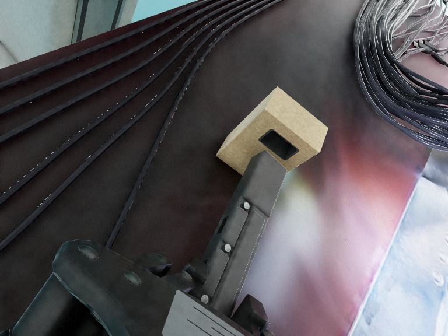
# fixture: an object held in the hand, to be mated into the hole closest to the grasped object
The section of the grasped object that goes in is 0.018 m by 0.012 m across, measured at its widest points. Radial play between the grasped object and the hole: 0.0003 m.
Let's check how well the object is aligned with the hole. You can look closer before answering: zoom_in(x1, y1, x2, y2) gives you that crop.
zoom_in(160, 90, 360, 290)
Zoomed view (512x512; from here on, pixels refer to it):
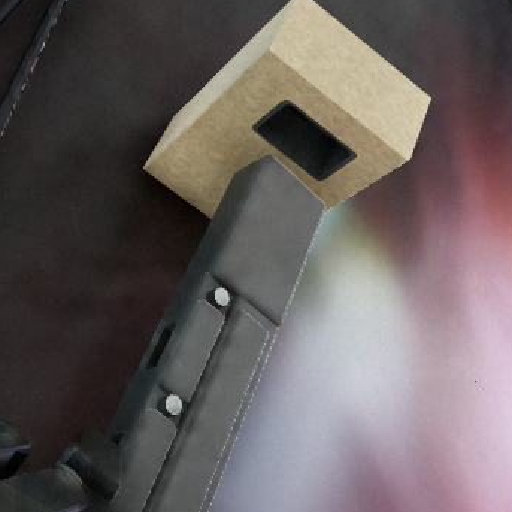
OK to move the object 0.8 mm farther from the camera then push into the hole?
Not yet. Roll the object 6.8° counterclockwise, as seen from its tail end. Then make that move, and slide it straight in.
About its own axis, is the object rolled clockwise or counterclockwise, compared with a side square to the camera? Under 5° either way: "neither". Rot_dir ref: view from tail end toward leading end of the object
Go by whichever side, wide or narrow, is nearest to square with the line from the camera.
Clockwise
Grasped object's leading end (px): (281, 187)
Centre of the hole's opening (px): (303, 141)
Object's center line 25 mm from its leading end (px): (242, 276)
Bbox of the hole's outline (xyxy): [255, 102, 353, 178]
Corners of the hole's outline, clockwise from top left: (255, 129), (287, 102), (353, 154), (318, 178)
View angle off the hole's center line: 46.9°
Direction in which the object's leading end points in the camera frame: [0.38, -0.70, 0.60]
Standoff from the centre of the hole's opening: 15.3 mm
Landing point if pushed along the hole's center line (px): (303, 138)
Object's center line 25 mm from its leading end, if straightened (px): (240, 276)
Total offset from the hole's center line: 0.9 mm
